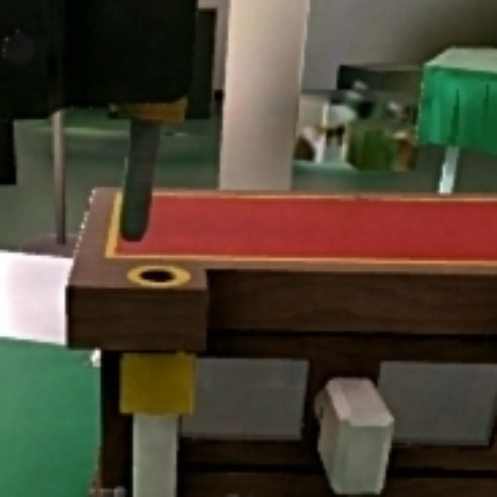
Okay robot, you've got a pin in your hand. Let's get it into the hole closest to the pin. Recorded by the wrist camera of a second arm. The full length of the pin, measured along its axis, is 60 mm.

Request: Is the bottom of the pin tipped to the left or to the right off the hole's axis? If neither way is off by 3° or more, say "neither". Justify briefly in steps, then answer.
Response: Bottom at (131, 240)
20 mm back along its center line: (144, 137)
If it were straight, that would be at (132, 137)
The difference has a component of 11.8 px to the right
At about 5.25 px/mm, that's 11.8 / 5.25 = 2.2 mm
Its rear end leans asin(2.2 / 20) = 6° that way, so its bottom points to the left
=> left
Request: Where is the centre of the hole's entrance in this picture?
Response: (158, 275)
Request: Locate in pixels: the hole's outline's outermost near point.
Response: (159, 281)
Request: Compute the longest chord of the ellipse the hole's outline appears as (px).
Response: 35
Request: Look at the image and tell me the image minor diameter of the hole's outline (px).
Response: 11
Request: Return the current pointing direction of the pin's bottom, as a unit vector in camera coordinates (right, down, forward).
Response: [-0.12, 0.89, 0.43]
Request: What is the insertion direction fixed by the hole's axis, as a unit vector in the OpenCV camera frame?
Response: [-0.01, 0.89, 0.45]
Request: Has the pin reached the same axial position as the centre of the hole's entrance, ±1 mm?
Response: no
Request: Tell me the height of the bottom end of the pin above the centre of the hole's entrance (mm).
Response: 8.6
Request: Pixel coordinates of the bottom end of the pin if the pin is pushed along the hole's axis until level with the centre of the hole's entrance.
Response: (130, 280)
